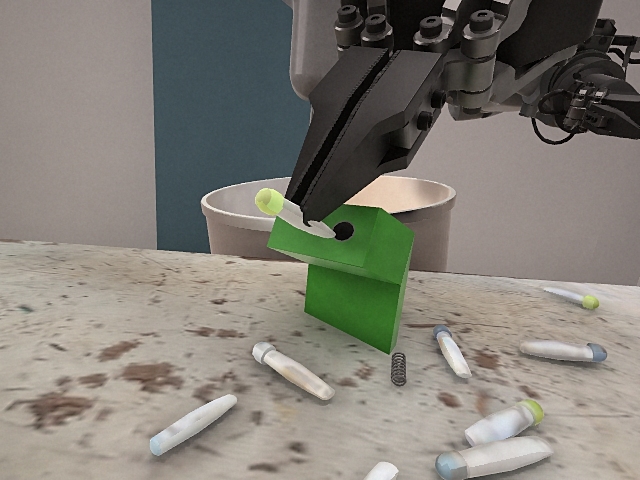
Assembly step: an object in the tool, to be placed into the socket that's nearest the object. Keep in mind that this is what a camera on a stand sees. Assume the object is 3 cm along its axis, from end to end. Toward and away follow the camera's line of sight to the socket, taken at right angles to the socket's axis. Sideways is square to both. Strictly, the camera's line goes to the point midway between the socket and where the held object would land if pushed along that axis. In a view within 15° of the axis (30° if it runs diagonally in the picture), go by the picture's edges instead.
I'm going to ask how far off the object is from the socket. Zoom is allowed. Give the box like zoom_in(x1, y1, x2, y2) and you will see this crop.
zoom_in(240, 160, 370, 290)
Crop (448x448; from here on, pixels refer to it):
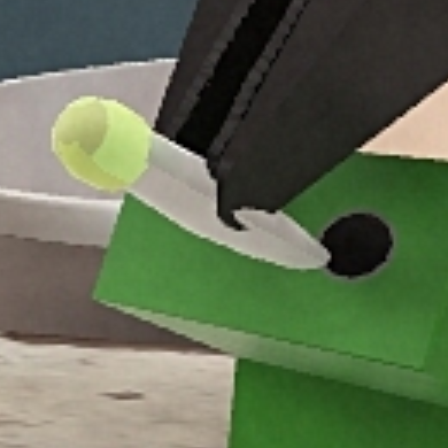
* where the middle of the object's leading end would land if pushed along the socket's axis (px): (331, 271)
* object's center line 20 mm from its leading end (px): (163, 175)
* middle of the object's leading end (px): (306, 258)
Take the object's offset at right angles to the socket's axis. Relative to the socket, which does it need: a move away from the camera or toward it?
toward
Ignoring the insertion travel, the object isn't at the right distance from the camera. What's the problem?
It's too far from the camera.
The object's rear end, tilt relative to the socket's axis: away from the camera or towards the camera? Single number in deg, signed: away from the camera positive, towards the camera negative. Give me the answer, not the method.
-5
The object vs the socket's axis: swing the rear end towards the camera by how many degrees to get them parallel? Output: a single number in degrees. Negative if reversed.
-5
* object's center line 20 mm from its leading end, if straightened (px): (145, 174)
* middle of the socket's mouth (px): (354, 245)
